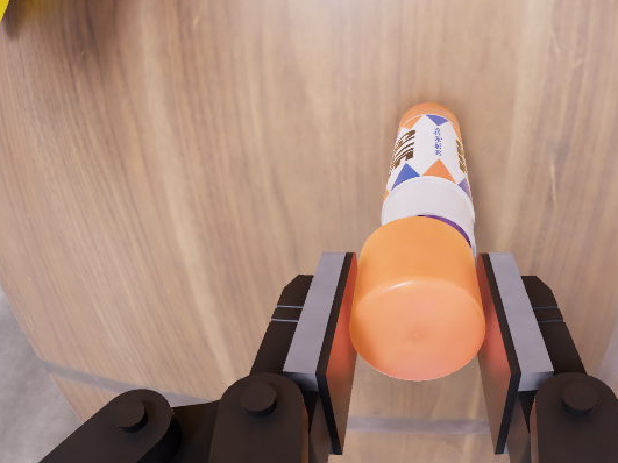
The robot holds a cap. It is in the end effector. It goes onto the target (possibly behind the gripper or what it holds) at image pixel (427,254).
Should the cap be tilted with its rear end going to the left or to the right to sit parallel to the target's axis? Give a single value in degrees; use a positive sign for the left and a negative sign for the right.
2

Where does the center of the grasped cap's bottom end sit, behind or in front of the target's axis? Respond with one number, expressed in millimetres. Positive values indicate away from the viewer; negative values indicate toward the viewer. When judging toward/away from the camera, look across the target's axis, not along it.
-2.1

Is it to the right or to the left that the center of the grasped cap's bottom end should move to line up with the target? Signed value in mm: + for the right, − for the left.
2.6

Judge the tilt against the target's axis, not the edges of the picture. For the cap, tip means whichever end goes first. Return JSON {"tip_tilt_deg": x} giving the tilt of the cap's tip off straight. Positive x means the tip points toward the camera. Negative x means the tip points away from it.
{"tip_tilt_deg": -4}

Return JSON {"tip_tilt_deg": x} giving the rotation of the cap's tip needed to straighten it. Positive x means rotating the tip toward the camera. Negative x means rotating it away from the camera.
{"tip_tilt_deg": 4}
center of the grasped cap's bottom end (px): (416,267)
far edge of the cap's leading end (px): (415,313)
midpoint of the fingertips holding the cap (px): (417,306)
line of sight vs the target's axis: 34°
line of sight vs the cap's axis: 32°
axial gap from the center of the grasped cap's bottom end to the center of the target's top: 9.0 mm
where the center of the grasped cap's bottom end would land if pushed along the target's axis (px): (417,246)
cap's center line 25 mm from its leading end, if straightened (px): (413,343)
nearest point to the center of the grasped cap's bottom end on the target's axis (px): (427,275)
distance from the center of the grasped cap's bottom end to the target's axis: 3.4 mm
